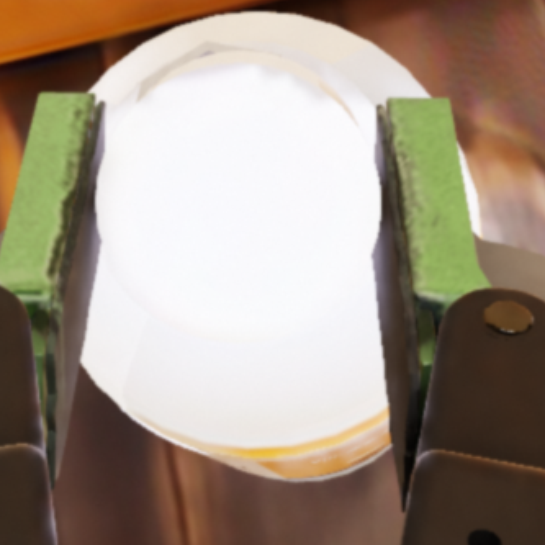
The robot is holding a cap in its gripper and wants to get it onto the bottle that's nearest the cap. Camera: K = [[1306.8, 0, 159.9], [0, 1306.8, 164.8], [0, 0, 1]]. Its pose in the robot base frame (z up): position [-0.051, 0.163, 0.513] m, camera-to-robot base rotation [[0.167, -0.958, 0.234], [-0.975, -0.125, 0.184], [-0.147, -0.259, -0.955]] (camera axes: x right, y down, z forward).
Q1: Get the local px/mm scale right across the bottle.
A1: 7.3
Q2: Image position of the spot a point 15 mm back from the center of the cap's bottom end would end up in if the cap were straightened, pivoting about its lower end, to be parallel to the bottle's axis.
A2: (230, 146)
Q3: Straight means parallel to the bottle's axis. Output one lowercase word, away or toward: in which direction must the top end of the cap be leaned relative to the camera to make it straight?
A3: away
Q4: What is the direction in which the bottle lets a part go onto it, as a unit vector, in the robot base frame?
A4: [0.00, 0.00, -1.00]
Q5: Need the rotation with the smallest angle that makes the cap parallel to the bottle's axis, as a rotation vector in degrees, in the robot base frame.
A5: [-7, 24, 0]
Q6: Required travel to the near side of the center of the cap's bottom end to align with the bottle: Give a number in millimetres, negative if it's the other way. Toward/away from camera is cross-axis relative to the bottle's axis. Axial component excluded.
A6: -8.8
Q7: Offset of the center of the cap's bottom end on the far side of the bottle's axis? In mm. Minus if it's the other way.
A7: -8.8
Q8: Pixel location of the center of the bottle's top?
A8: (221, 134)
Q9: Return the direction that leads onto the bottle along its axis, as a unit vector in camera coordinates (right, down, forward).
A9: [0.15, 0.26, 0.95]
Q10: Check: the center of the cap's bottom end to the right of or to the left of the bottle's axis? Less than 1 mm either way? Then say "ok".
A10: ok
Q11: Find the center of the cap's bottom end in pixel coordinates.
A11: (241, 178)
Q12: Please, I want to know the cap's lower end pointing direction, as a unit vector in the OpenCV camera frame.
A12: [0.09, -0.16, 0.98]
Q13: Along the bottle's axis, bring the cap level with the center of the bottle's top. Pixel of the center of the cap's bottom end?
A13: (246, 191)
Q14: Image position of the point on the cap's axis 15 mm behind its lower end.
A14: (237, 199)
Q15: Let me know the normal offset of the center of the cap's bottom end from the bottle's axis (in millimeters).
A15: 8.8
